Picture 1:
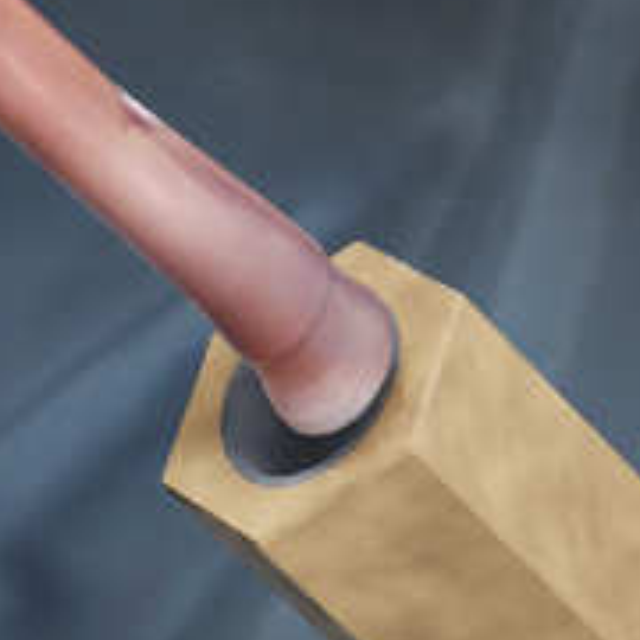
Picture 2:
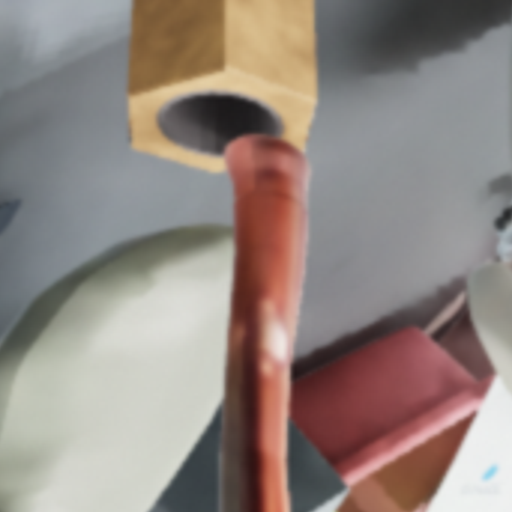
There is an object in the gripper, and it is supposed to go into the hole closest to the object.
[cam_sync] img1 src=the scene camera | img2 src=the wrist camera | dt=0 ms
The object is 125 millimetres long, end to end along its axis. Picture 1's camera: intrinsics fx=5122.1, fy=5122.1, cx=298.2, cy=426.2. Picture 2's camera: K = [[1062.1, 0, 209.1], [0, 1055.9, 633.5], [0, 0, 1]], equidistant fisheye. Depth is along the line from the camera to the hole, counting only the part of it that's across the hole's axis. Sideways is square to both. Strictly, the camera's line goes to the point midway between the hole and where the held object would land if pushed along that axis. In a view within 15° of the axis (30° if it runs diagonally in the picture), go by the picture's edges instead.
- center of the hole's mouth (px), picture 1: [307, 388]
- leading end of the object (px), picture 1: [344, 374]
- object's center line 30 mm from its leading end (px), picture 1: [66, 103]
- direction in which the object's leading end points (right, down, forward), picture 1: [0.58, 0.55, 0.60]
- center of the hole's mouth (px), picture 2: [219, 125]
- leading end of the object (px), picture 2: [266, 151]
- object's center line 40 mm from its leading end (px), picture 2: [263, 473]
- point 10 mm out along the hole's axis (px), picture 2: [218, 198]
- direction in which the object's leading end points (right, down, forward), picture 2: [0.02, -1.00, 0.06]
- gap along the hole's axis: 2.6 mm
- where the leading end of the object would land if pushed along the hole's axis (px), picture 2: [266, 133]
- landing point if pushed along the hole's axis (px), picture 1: [367, 396]

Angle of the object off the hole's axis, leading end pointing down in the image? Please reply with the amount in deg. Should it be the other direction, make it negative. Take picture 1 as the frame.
0

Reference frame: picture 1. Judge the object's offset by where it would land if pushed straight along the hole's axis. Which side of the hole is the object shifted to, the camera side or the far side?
The camera side, 5.3 mm.

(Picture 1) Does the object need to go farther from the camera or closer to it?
Farther from the camera, by 5.3 mm.
